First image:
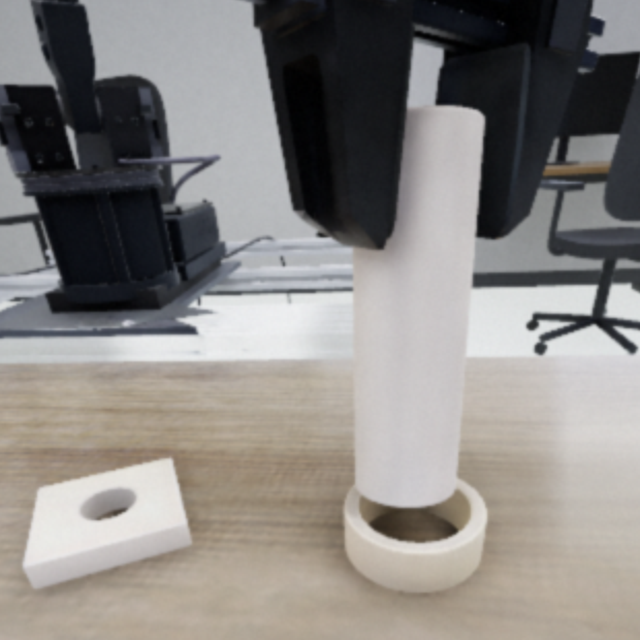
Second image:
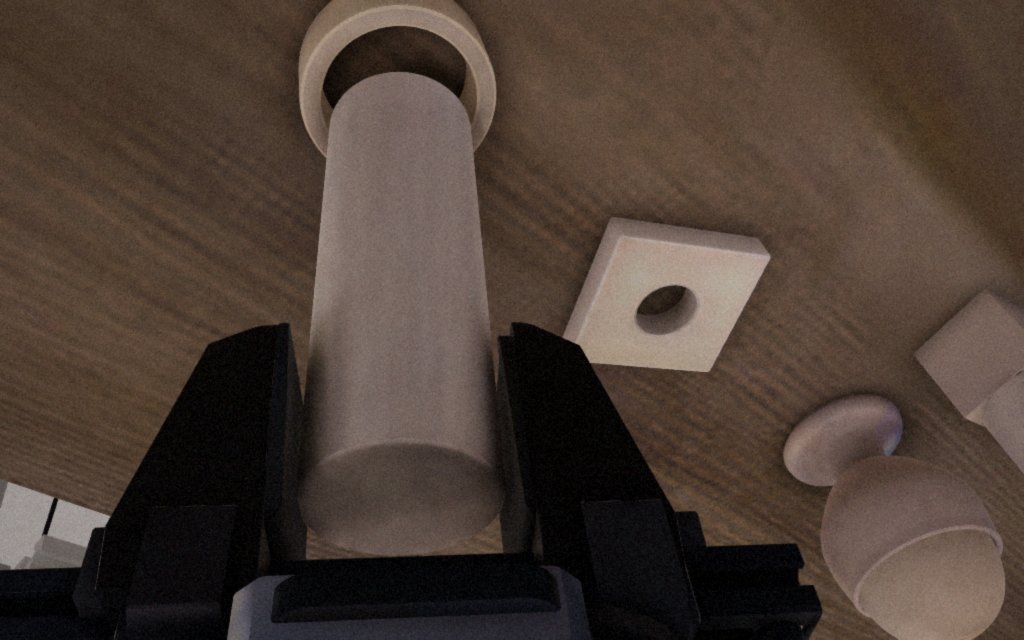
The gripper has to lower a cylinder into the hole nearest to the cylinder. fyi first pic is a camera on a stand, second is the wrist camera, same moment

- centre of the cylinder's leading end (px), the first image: [404, 483]
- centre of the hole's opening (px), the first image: [414, 503]
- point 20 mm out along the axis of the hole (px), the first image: [417, 444]
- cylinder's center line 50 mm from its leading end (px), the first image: [410, 307]
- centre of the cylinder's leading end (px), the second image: [400, 133]
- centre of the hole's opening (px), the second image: [400, 103]
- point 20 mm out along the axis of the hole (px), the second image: [411, 150]
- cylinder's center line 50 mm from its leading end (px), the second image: [402, 302]
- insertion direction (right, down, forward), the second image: [-0.19, -0.63, 0.75]
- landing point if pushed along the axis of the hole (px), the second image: [398, 124]
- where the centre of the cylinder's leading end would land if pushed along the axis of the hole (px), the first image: [404, 495]
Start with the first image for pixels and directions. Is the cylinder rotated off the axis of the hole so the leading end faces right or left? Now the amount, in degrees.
right, 0.3°
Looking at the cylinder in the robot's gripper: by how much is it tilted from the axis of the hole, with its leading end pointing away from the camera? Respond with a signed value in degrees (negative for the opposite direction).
-8.2
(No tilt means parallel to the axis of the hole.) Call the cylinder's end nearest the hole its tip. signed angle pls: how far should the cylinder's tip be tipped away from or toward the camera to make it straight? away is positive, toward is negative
+8.2°
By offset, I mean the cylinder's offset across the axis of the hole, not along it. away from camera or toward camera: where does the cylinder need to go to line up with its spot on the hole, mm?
toward camera, 4 mm
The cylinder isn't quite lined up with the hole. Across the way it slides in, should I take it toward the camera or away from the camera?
toward
